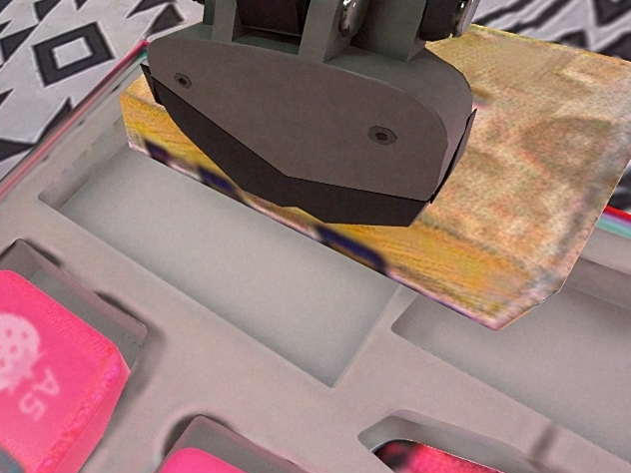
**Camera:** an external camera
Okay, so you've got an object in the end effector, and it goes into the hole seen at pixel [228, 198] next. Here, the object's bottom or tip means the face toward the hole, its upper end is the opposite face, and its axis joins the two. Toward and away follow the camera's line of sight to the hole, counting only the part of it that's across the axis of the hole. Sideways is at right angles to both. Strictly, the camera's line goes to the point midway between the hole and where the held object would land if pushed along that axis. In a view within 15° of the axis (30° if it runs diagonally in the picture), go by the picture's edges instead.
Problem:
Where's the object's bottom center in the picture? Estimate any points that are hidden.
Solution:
(347, 141)
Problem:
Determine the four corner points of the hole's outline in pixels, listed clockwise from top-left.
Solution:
(154, 76), (458, 199), (350, 402), (35, 198)
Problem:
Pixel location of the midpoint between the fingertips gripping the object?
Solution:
(360, 108)
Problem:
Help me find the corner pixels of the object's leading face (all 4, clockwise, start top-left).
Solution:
(245, 24), (608, 134), (524, 346), (128, 146)
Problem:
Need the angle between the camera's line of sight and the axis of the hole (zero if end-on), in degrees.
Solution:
34
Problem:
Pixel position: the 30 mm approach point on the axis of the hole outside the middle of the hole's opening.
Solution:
(232, 146)
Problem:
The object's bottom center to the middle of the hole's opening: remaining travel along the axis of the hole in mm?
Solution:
25 mm
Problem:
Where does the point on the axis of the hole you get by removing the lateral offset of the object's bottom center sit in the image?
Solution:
(231, 157)
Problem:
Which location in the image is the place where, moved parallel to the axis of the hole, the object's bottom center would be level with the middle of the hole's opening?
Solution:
(330, 185)
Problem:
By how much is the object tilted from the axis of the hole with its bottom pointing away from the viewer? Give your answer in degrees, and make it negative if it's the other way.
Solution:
-1
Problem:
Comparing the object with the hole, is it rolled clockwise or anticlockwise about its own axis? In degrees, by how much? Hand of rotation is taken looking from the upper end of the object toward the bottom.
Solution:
0°
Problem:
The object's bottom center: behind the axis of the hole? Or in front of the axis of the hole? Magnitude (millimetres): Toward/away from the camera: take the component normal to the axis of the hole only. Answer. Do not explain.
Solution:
15 mm behind
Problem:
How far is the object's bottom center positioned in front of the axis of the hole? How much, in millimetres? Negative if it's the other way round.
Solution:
-15
